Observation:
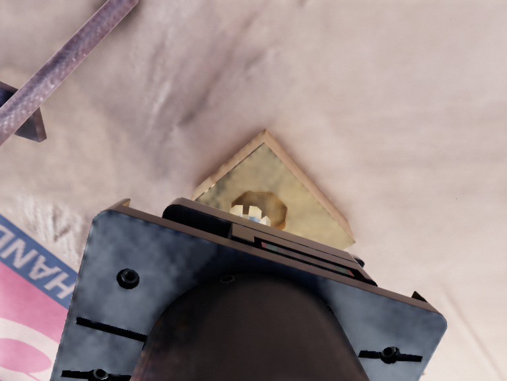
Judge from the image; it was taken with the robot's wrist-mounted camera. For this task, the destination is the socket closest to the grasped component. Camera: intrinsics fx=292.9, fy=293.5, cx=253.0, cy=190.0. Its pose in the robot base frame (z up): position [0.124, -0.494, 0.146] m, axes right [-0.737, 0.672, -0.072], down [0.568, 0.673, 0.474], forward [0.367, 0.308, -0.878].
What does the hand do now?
Shift the grasped component 6.9 mm to the right and 7.6 mm toward the viewer. Then push it straight in.

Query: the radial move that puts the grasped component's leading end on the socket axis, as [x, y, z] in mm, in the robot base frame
[-10.2, 0.2, 0.0]

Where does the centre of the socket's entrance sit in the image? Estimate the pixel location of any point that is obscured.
[258, 215]

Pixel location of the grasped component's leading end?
[245, 226]

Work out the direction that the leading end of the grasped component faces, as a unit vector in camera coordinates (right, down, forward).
[0.07, -0.48, 0.88]

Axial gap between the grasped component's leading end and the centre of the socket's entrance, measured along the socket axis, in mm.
2.0 mm

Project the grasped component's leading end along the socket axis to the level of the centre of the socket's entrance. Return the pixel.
[245, 224]
